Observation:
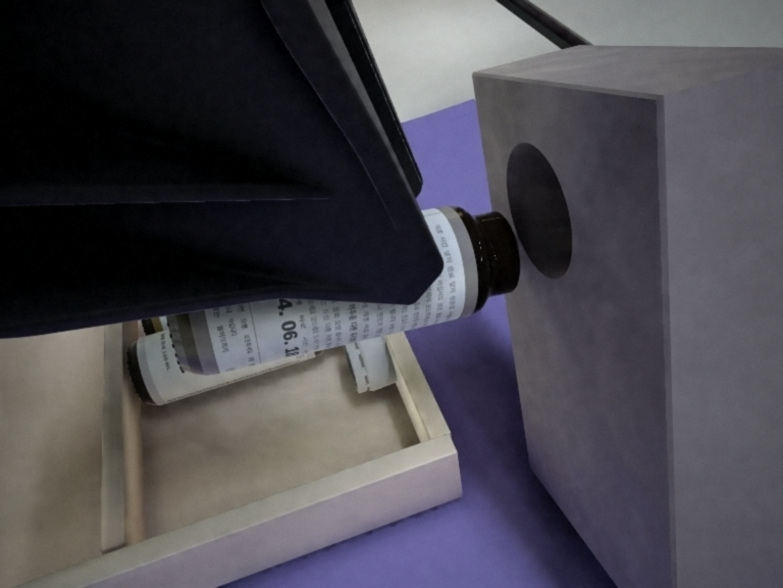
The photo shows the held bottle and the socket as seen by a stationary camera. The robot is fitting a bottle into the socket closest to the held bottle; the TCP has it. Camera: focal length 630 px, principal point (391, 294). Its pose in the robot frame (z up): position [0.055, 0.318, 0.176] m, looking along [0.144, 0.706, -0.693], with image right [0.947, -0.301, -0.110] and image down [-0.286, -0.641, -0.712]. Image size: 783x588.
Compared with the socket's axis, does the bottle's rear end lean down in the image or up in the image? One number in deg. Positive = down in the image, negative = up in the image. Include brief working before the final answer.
Leading end at (500, 252)
50 mm back along its center line: (274, 299)
If it were straight, that would be at (279, 318)
The difference has a component of 20.3 px up in the image
At about 4.88 px/mm, that's 20.3 / 4.88 = 4.2 mm
Its rear end leans asin(4.2 / 50) = 5° that way, so its leading end points down in the image
Final answer: -5
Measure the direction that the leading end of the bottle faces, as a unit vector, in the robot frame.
[0.99, 0.02, -0.13]
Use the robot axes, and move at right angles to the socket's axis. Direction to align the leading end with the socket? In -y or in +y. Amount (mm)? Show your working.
Move down in the image ≈ -6.0 mm, along [0.00, -0.67, -0.74]
Move away from the camera ≈ -10.0 mm, along [0.00, 0.74, -0.67]
y: -6.0 × -0.67 + -10.0 × 0.74 = -3.4 mm
Final answer: -y, 3.4 mm
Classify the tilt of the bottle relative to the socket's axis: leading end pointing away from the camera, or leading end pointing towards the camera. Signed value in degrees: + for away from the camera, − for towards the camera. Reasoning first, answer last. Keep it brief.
If it were straight, the bottle would be seen about 71° from end-on
It's seen about 66° from end-on
Its rear end leans 71 - 66 = 5° towards the camera, so its leading end points away from the camera
Final answer: 5
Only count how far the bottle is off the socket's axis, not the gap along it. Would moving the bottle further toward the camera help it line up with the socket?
Yes
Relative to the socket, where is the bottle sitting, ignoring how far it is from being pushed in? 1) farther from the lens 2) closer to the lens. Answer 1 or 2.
1
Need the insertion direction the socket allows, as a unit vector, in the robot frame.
[1.00, 0.00, 0.00]
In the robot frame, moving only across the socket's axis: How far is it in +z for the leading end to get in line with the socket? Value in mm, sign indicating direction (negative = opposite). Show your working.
Move down in the image ≈ -6.0 mm, along [0.00, -0.67, -0.74]
Move away from the camera ≈ -10.0 mm, along [0.00, 0.74, -0.67]
z: -6.0 × -0.74 + -10.0 × -0.67 = 11.1 mm
Final answer: 11.1
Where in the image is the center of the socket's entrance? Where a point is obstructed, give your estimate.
(536, 212)
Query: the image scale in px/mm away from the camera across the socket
1.9
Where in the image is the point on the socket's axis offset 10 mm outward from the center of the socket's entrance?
(491, 225)
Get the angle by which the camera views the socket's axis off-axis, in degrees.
67°
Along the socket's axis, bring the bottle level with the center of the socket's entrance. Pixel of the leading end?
(527, 244)
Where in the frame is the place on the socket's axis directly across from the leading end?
(507, 220)
